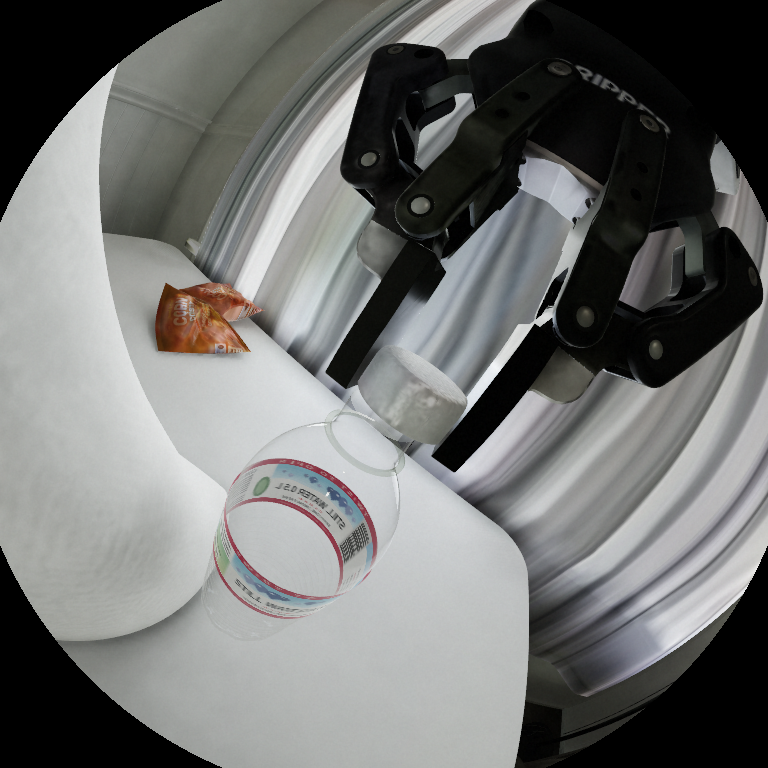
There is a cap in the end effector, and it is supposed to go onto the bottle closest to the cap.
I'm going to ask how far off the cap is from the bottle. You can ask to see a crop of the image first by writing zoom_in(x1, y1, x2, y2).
zoom_in(300, 330, 470, 500)
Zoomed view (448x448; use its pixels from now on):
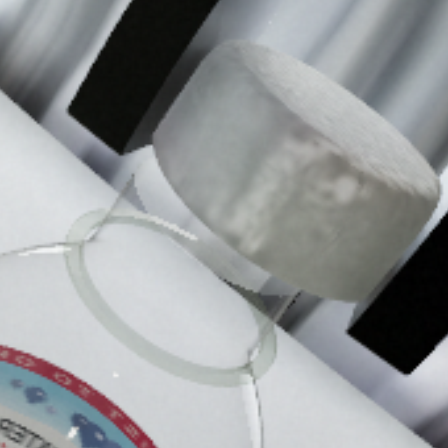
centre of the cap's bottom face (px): (271, 206)
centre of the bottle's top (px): (225, 222)
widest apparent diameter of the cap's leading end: 281 px
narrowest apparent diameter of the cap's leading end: 101 px
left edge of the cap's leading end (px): (159, 125)
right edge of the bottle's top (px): (308, 283)
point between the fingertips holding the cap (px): (259, 221)
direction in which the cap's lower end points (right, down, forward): [-0.53, 0.79, 0.32]
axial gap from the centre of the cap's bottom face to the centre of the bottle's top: 6 mm
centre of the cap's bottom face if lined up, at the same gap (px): (255, 180)
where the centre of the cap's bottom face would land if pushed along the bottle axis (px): (239, 249)
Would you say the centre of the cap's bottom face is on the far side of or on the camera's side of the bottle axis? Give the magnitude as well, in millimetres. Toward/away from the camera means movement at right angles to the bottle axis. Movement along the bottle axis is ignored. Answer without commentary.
camera's side, 3 mm
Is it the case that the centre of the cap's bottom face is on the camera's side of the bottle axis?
yes
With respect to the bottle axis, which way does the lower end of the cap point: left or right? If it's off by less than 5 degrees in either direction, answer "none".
none
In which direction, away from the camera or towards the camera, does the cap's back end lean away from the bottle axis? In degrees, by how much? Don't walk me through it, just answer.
away, 0.8 degrees
